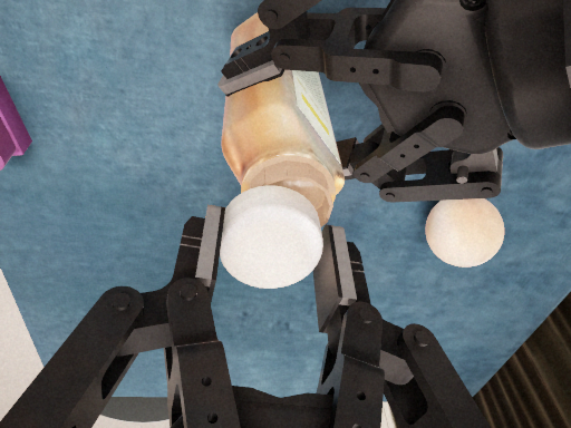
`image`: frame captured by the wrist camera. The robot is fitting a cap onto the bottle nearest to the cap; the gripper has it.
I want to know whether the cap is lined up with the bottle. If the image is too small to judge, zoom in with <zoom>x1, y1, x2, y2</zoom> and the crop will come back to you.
<zoom>180, 110, 400, 330</zoom>
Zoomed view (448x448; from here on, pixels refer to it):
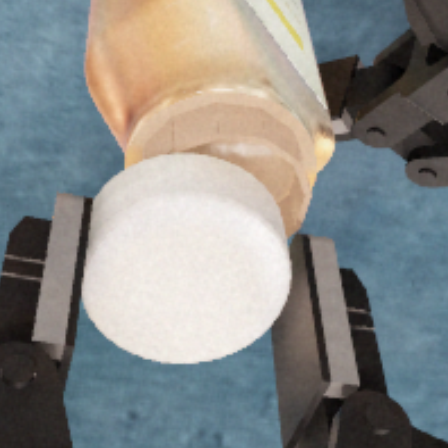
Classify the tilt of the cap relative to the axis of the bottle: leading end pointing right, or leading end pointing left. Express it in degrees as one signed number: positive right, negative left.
-1
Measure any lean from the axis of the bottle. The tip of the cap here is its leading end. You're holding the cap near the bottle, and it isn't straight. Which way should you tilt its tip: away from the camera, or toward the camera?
toward
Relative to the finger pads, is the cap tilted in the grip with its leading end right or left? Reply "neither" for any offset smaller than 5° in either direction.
neither
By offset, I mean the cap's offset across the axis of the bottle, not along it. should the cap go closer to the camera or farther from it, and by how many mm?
closer to the camera, 4.5 mm
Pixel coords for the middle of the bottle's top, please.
(224, 203)
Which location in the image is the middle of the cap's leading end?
(183, 239)
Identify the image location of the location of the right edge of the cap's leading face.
(284, 231)
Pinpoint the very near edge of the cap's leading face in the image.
(176, 151)
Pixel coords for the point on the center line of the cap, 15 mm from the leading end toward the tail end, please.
(186, 286)
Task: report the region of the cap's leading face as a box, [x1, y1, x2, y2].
[83, 151, 283, 316]
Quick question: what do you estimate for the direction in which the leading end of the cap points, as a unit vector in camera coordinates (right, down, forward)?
[-0.07, -0.56, 0.82]
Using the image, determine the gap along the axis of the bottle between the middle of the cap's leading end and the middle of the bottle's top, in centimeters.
0.49 cm
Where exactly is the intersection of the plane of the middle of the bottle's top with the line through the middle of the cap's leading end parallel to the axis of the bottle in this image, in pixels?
(183, 222)
